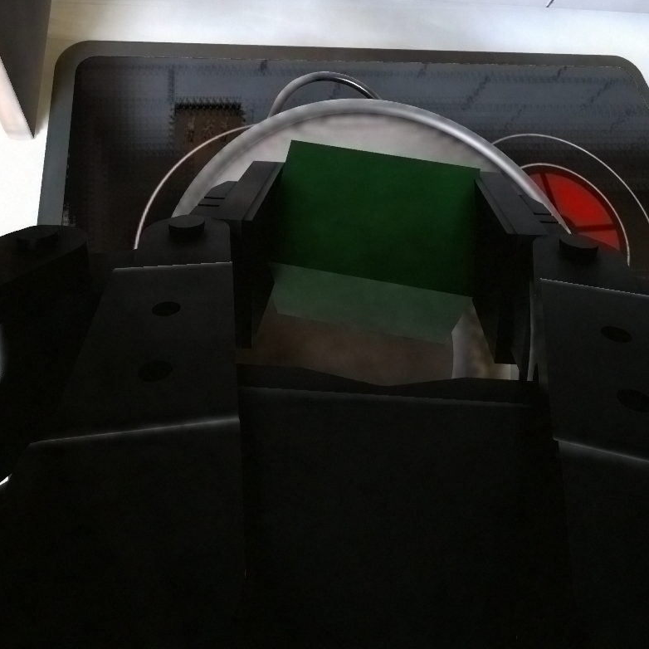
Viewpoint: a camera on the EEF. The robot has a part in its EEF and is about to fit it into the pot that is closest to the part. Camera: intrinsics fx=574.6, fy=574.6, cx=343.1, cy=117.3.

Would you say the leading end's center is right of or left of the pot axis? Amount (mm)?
left, 10.2 mm

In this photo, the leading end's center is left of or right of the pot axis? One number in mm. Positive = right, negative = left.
-10.2

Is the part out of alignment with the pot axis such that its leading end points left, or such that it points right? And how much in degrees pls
right, 15°

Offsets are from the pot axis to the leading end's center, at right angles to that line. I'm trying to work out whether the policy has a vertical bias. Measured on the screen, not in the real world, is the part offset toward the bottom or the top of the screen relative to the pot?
Top

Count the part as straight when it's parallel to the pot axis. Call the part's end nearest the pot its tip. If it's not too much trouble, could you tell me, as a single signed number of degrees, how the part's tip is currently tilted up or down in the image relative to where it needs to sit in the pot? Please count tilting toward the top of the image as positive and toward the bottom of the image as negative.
-2°

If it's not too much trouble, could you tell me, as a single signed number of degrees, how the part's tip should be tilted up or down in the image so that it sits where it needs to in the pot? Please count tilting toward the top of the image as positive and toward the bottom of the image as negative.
+2°

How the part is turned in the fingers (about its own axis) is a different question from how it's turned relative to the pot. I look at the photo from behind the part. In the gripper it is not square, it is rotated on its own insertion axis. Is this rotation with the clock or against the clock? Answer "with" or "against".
with

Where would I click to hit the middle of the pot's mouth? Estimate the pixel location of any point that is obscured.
(395, 295)

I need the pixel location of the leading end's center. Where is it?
(368, 273)

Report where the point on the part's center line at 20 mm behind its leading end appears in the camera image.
(371, 242)

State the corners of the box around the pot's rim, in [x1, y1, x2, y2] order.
[160, 106, 599, 582]

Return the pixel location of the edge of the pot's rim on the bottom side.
(409, 582)

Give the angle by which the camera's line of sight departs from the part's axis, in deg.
19°

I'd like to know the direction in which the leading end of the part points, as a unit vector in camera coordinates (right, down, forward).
[0.00, 0.56, 0.83]

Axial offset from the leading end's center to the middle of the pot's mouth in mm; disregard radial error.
9.7 mm

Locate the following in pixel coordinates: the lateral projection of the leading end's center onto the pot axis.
(408, 285)

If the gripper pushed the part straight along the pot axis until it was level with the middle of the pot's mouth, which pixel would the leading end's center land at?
(357, 284)
